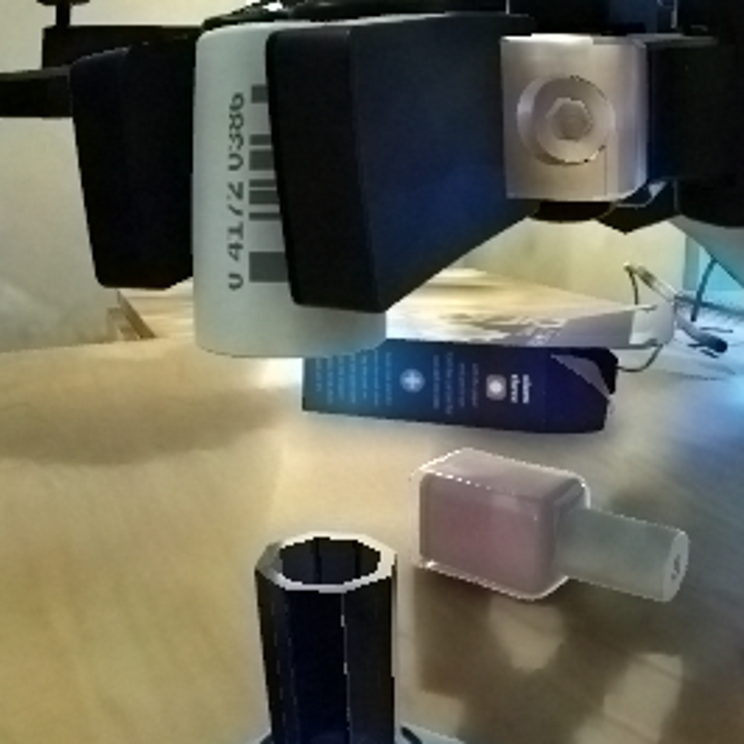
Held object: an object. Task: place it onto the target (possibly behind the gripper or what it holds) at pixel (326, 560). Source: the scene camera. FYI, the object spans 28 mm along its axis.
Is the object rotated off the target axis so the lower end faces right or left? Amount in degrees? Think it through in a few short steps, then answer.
Lower end at [290, 339]
10 mm back along its center line: [289, 229]
If it were straight, that would be at [290, 229]
The difference has a component of 0.7 px left
At about 11.05 px/mm, that's 0.7 / 11.05 = 0.1 mm
Its top leans asin(0.1 / 10) = 1° that way, so its lower end points right
Final answer: right, 1°
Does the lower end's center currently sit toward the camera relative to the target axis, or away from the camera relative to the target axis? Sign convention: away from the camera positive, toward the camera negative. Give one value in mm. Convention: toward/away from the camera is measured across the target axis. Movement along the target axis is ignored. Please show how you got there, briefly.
Lower end at [290, 339], target at [326, 560]
Gap along the axis ≈ 20.1 mm
Pushed straight on, it lands at [298, 541]
Its miss has a component of 20.2 px away from the camera
Scale that way ≈ 4.36 px/mm
Offset = 20.2 / 4.36 = 4.6 mm
Final answer: 4.6
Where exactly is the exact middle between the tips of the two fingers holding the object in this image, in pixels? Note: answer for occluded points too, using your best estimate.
[202, 162]
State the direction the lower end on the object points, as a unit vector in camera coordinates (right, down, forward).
[-0.03, 0.97, 0.24]
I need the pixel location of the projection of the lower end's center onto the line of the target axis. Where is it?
[319, 348]
